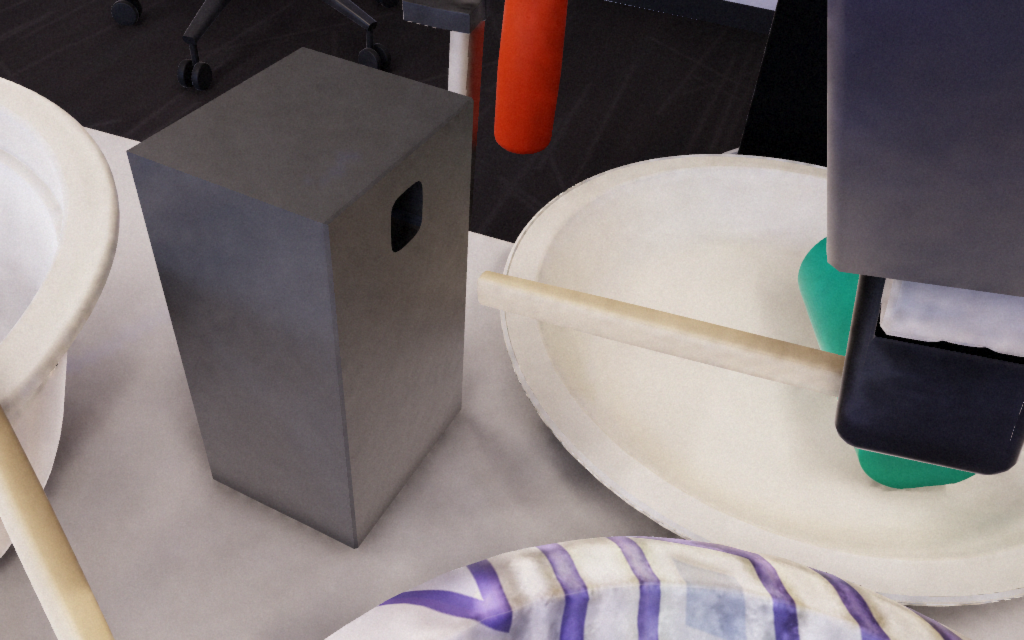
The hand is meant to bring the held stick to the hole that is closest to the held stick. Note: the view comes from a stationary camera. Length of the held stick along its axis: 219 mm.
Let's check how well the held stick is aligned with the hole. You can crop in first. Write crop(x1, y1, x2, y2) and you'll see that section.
crop(340, 120, 750, 530)
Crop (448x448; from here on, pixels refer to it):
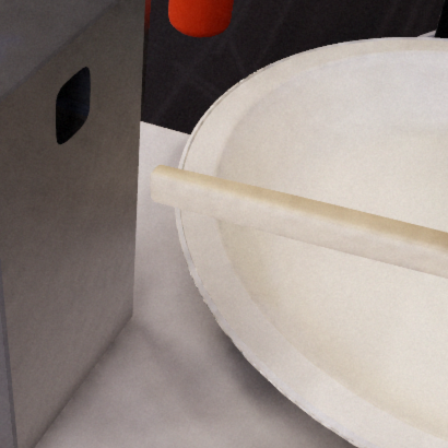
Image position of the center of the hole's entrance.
x=73, y=105
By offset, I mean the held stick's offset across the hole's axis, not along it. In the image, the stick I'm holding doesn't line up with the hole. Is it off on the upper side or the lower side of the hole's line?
lower
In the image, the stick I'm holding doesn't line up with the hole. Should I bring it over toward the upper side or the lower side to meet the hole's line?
upper
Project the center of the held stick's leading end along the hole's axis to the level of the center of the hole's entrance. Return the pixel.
x=56, y=146
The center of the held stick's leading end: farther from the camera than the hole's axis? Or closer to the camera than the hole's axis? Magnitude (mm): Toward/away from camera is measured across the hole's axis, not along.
1 mm closer
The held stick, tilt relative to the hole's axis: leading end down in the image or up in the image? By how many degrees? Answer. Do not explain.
6° down
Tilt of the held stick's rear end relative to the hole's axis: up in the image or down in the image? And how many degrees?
6° up
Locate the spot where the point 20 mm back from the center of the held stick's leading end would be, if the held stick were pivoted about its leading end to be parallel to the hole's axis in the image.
x=284, y=230
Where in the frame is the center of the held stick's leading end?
x=154, y=182
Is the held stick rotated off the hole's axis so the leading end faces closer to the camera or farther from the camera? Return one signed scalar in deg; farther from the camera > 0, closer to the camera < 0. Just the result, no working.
2
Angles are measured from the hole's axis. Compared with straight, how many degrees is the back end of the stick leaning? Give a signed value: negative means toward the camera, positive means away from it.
-2°
